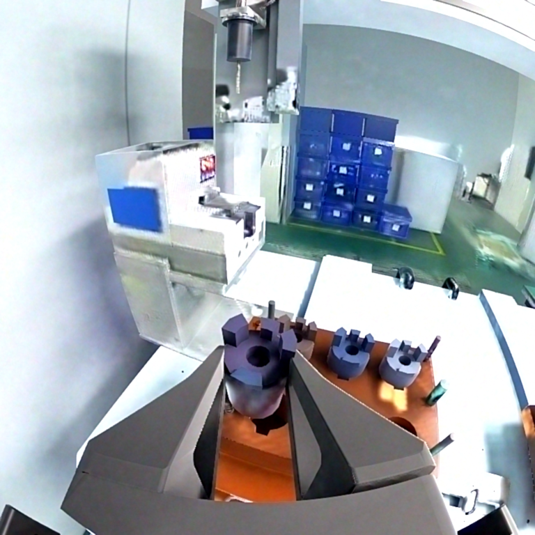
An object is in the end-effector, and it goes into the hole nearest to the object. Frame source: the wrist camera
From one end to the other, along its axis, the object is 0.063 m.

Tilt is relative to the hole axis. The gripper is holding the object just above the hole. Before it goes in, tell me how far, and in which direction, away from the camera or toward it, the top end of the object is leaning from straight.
11 degrees, toward the camera

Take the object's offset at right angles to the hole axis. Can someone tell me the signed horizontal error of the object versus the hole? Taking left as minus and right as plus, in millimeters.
-8.8 mm
